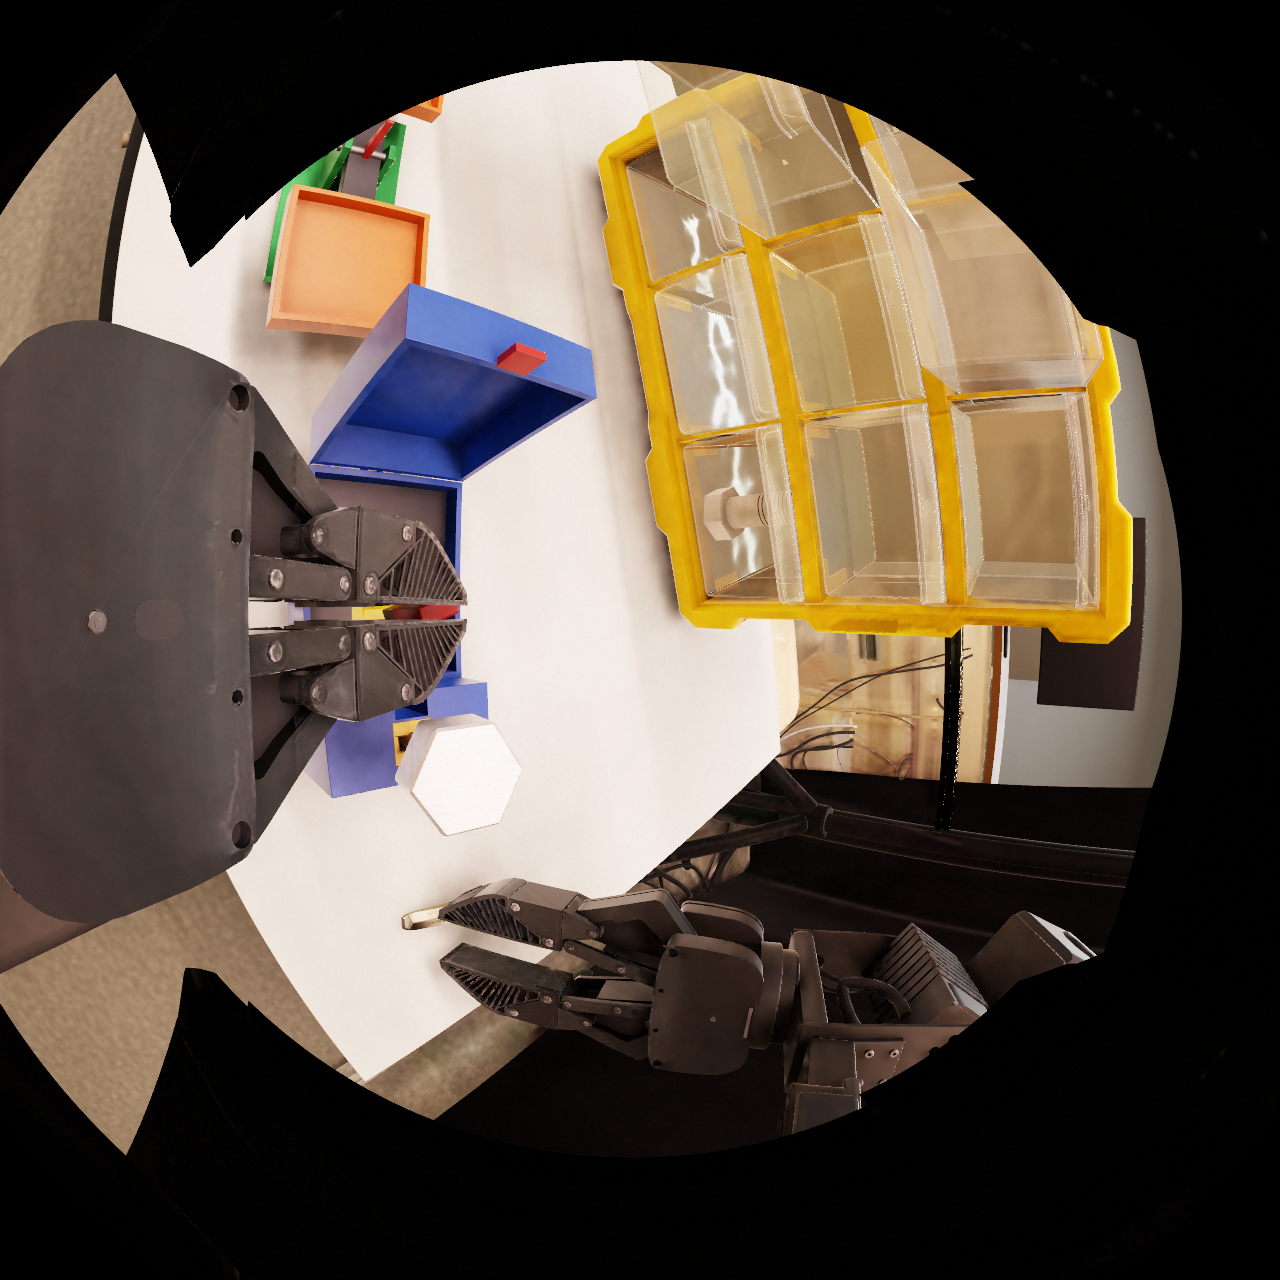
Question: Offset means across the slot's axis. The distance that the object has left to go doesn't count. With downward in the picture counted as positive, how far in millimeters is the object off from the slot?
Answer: +4.8 mm
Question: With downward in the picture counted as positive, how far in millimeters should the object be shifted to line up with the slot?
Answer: -4.8 mm
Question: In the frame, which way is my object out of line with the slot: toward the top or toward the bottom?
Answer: bottom
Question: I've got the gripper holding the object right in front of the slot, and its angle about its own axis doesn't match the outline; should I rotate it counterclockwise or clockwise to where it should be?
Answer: Rotate it 20° clockwise.
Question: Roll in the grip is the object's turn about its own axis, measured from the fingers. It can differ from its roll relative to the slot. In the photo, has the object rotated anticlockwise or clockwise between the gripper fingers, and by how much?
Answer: It has rotated 20° anticlockwise between the fingers.
